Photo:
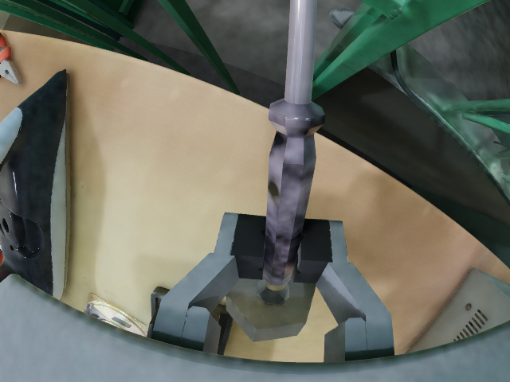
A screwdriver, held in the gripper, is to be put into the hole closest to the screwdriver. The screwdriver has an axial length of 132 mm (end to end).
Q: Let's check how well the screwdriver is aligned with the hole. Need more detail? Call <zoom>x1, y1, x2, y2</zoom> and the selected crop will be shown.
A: <zoom>210, 170, 360, 320</zoom>
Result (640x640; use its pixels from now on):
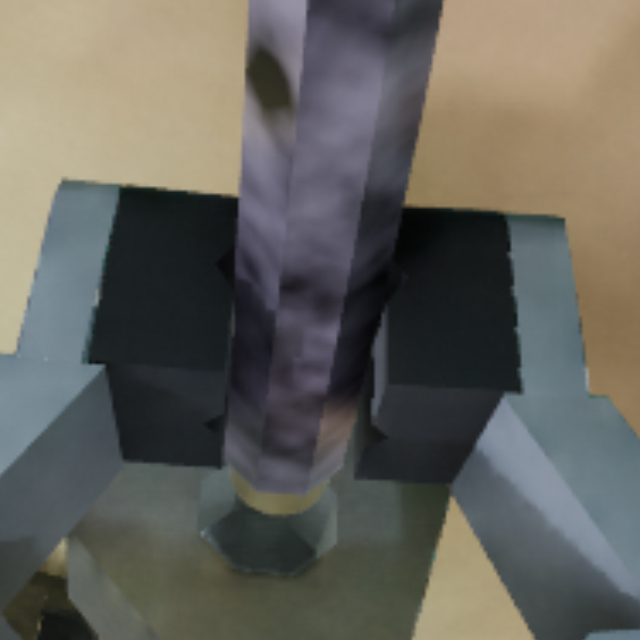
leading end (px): (279, 475)
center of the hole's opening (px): (268, 512)
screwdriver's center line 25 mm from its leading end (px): (301, 327)
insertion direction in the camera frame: [-0.08, 0.81, 0.58]
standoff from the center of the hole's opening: 8.7 mm
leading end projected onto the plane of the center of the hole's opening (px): (267, 517)
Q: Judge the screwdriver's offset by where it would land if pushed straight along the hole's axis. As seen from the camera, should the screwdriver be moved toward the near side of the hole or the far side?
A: far
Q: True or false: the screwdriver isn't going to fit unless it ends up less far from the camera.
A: False
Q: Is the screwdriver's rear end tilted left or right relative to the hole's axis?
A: left
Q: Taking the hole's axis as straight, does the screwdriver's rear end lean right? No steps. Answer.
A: no
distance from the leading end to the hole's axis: 0.7 mm
